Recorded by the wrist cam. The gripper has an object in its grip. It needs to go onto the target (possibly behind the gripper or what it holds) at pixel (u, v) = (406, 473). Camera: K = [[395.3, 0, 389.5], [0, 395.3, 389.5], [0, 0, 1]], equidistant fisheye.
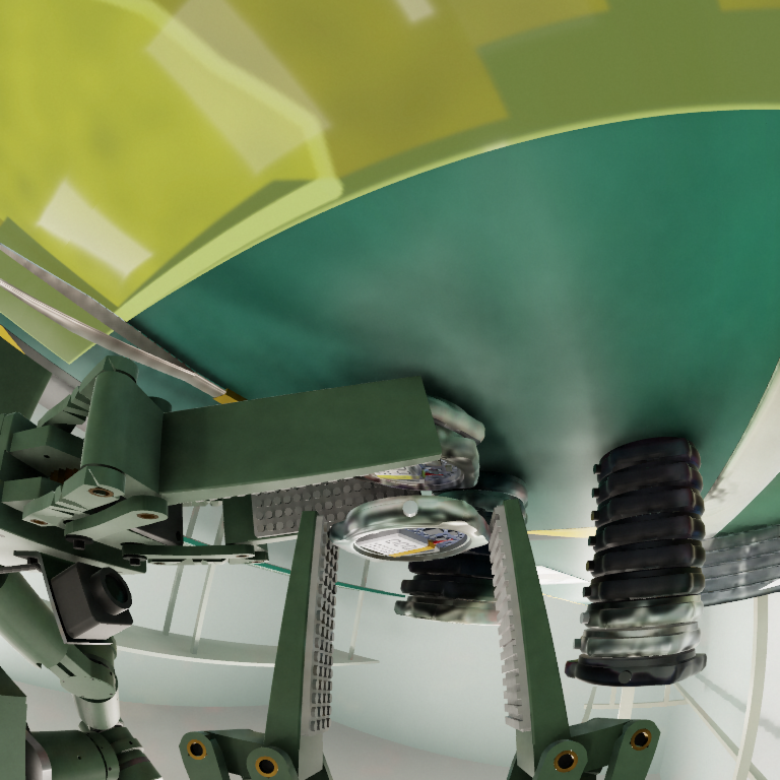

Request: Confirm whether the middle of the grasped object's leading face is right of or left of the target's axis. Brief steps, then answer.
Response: Leading end at x=411, y=519, target at x=406, y=473
Gap along the axis ≈ 14.4 mm
Pushed straight on, it lands at x=417, y=478
Its miss has a component of 10.8 px right
Scale that way ≈ 2.99 px/mm
Offset = 10.8 / 2.99 = 3.6 mm
Answer: right
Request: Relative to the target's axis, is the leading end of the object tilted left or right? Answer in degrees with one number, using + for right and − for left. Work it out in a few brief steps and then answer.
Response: Leading end at x=411, y=519
10 mm back along its center line: x=412, y=548
If it were straight, that would be at x=407, y=548
The difference has a component of 5.1 px right
At about 3.14 px/mm, that's 5.1 / 3.14 = 1.6 mm
Its rear end leans asin(1.6 / 10) = 9° that way, so its leading end points left
Answer: -9
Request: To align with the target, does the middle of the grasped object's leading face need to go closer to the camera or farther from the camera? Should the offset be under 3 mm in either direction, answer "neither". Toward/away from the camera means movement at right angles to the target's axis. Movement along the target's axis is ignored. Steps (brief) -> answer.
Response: Leading end at x=411, y=519, target at x=406, y=473
Gap along the axis ≈ 14.4 mm
Pushed straight on, it lands at x=417, y=478
Its miss has a component of 3.9 px farther from the camera
Scale that way ≈ 0.93 px/mm
Offset = 3.9 / 0.93 = 4.2 mm
Answer: closer
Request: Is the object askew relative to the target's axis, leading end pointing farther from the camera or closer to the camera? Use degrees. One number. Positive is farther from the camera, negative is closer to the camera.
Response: 9
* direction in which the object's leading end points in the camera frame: [-0.01, -0.78, 0.63]
